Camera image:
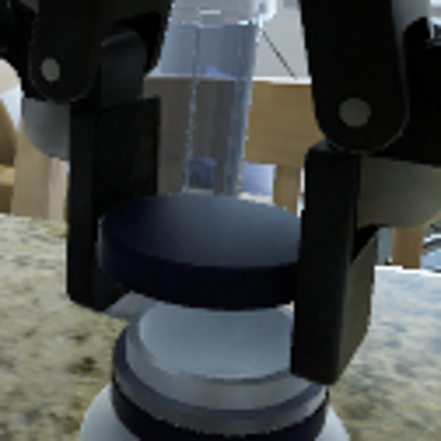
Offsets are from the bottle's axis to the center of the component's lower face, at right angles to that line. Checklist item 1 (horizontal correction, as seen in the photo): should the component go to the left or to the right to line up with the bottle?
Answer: Right
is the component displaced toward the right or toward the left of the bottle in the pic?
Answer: toward the left
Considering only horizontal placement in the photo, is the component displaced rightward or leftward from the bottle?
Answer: It's displaced leftward.
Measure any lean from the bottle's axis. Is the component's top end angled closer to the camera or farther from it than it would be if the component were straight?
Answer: It's angled farther from the camera.
